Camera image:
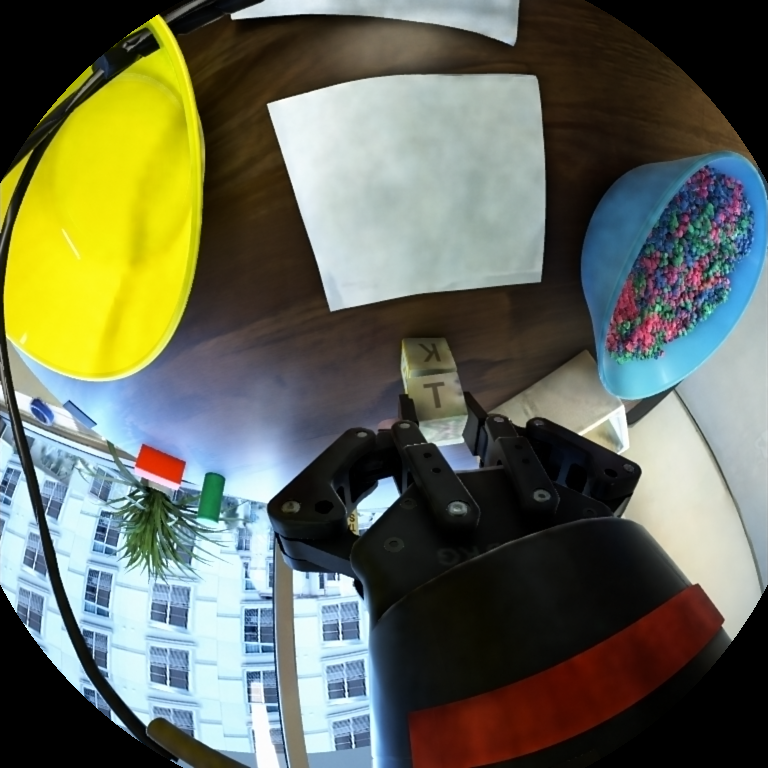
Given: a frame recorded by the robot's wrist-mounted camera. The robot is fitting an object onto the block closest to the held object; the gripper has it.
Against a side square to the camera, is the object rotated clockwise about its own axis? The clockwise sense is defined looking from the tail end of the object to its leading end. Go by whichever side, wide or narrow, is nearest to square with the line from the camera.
Yes

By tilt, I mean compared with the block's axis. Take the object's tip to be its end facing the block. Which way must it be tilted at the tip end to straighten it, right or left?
left

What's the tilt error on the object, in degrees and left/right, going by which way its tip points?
3° right

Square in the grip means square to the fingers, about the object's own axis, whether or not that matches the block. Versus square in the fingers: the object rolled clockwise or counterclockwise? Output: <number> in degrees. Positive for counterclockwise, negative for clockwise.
8

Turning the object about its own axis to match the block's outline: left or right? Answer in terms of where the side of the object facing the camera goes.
Right

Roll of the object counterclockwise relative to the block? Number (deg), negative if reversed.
9
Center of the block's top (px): (431, 385)
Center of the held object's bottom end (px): (432, 390)
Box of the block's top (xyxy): [406, 367, 458, 401]
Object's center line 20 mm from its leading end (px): (437, 417)
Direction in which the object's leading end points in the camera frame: [-0.04, -0.75, 0.66]
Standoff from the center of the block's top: 6 mm
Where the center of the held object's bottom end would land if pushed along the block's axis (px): (430, 383)
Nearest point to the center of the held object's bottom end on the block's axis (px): (433, 392)
